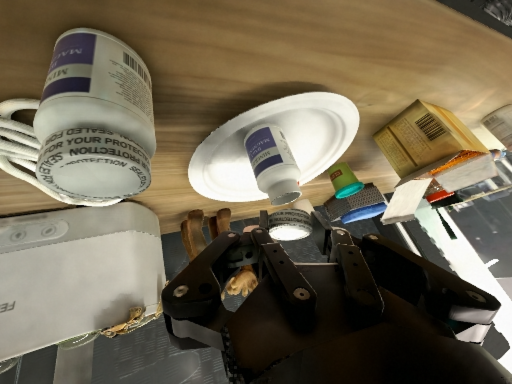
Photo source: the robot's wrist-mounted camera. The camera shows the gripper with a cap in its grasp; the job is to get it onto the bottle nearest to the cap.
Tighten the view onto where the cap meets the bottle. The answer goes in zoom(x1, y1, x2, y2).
zoom(240, 170, 340, 270)
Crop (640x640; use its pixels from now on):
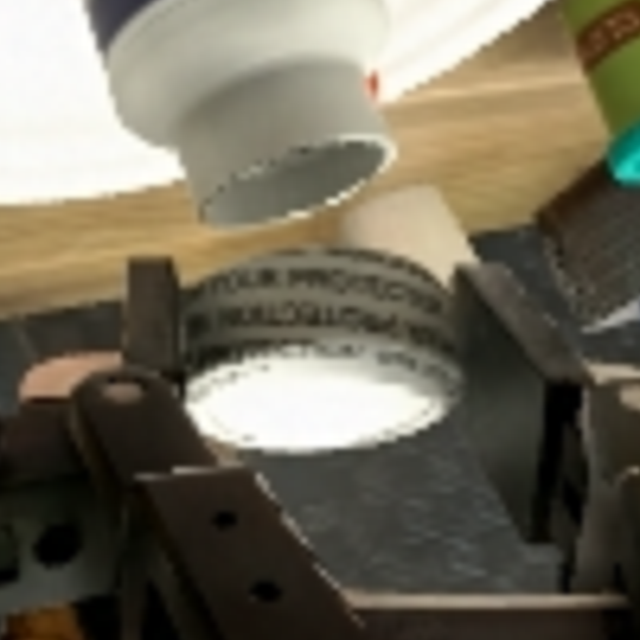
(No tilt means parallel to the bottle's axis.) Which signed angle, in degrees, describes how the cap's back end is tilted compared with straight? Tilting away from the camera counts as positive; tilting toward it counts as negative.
-14.2°
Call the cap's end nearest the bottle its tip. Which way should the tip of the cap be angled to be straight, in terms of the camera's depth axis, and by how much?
Toward the camera, 14.2°
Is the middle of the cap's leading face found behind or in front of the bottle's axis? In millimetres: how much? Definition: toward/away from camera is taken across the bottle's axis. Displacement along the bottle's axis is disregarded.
Can't tell exactly from this view: probably between 13 mm in front and 1 mm behind. A closer look or another angle would help.
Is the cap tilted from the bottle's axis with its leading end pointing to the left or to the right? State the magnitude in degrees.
12.0 deg right
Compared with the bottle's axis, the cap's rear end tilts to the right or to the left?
Left
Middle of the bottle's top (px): [296, 186]
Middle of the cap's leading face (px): [307, 304]
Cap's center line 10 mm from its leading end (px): [315, 369]
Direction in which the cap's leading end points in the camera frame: [-0.01, -0.83, 0.56]
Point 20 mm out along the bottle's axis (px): [342, 307]
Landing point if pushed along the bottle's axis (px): [265, 190]
